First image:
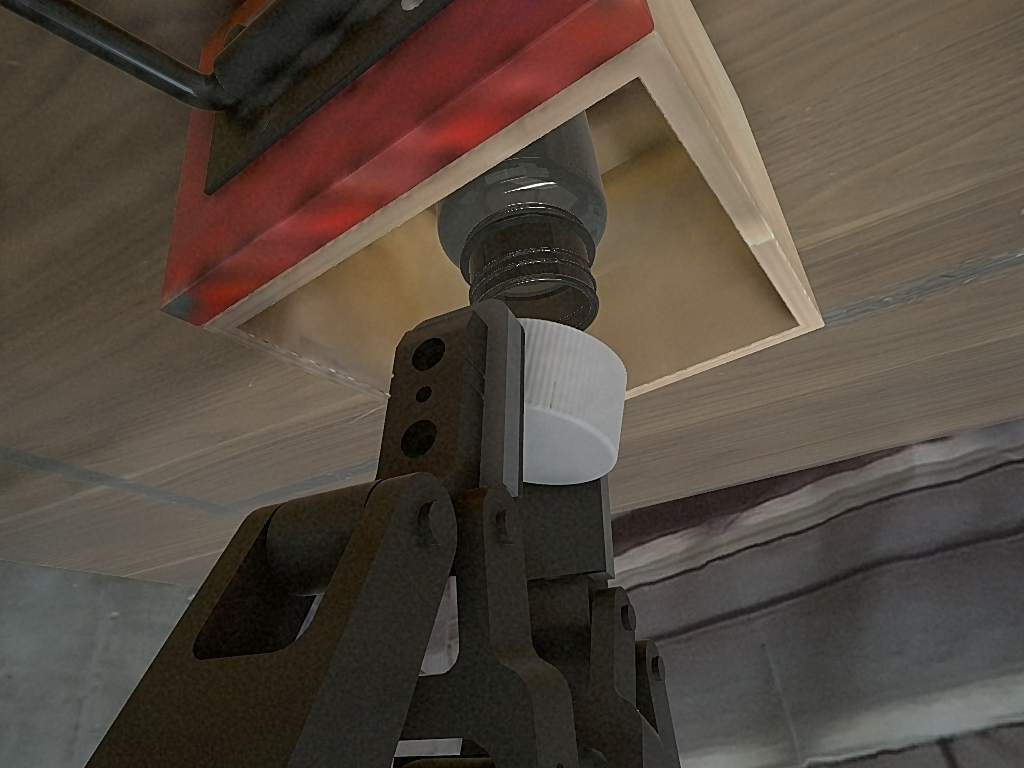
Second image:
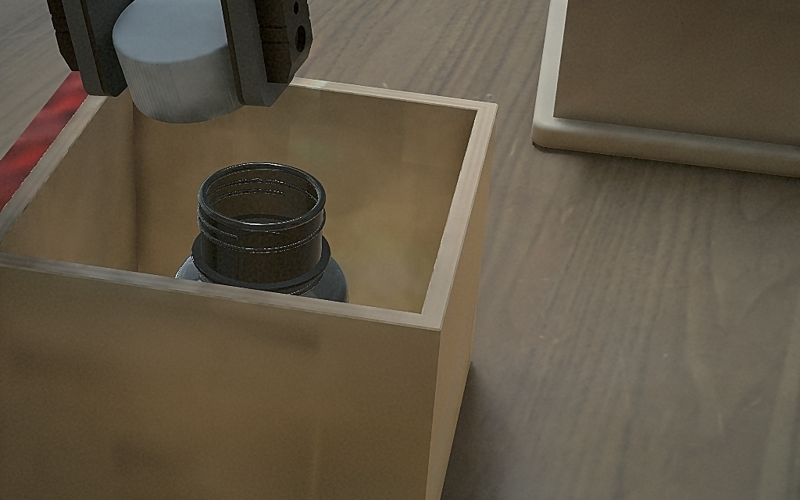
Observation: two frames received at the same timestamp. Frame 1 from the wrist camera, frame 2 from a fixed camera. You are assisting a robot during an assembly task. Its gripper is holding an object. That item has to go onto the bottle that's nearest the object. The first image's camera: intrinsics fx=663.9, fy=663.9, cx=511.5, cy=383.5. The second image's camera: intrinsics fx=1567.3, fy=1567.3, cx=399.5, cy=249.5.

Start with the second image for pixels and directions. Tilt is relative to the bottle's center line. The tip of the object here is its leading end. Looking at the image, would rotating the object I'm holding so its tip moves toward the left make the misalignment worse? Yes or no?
No

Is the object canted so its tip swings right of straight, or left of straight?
Right

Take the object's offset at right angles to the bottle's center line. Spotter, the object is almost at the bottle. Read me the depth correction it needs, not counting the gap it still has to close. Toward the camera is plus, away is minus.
+13 mm

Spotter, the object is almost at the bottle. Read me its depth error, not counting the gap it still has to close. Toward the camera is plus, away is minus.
-13 mm

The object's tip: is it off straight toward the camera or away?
Away, by 9.4°.

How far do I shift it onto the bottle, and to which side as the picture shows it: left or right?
15 mm to the right
